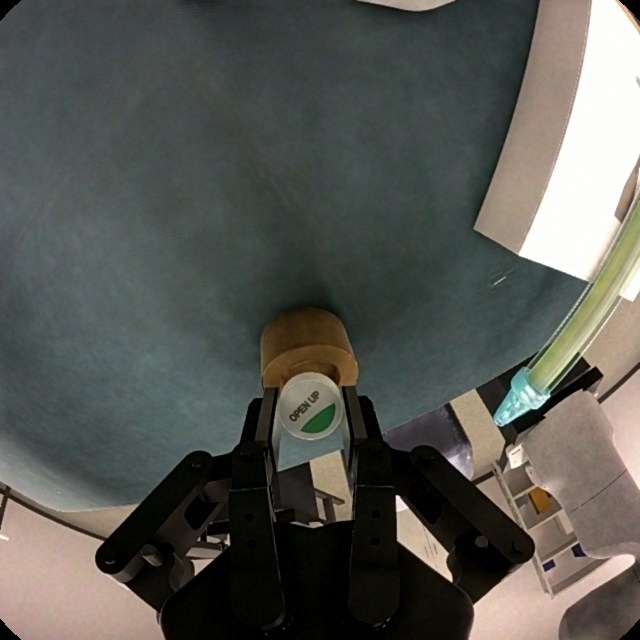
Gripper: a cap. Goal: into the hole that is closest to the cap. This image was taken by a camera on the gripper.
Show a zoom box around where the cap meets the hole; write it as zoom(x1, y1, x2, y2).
zoom(230, 310, 370, 450)
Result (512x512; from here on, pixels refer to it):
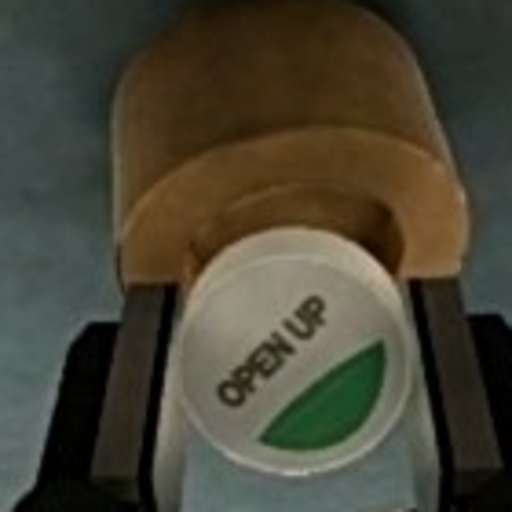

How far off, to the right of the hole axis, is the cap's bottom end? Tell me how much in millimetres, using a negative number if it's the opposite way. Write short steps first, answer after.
Leading end at (294, 336), hole at (296, 261)
Gap along the axis ≈ 12.0 mm
Pushed straight in, it lands at (283, 270)
Its miss has a component of 14.8 px left
Scale that way ≈ 6.92 px/mm
Offset = 14.8 / 6.92 = 2.1 mm
Answer: -2.1

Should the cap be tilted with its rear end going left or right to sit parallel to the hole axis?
right

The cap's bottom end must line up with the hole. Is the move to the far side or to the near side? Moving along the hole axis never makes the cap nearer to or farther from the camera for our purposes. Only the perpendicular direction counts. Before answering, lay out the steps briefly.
Leading end at (294, 336), hole at (296, 261)
Gap along the axis ≈ 12.0 mm
Pushed straight in, it lands at (283, 270)
Its miss has a component of 6.6 px to the far side
Scale that way ≈ 4.41 px/mm
Offset = 6.6 / 4.41 = 1.5 mm
Answer: near side

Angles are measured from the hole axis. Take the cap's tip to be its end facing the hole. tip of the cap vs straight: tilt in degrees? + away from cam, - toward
+37°
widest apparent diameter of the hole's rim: 222 px
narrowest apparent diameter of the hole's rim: 142 px
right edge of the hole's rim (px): (405, 241)
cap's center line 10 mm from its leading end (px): (293, 359)
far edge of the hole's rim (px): (308, 326)
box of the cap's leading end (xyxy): [182, 227, 406, 438]
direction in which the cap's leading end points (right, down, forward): [-0.02, -0.03, 1.00]
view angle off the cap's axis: 18°
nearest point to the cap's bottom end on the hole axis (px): (309, 326)
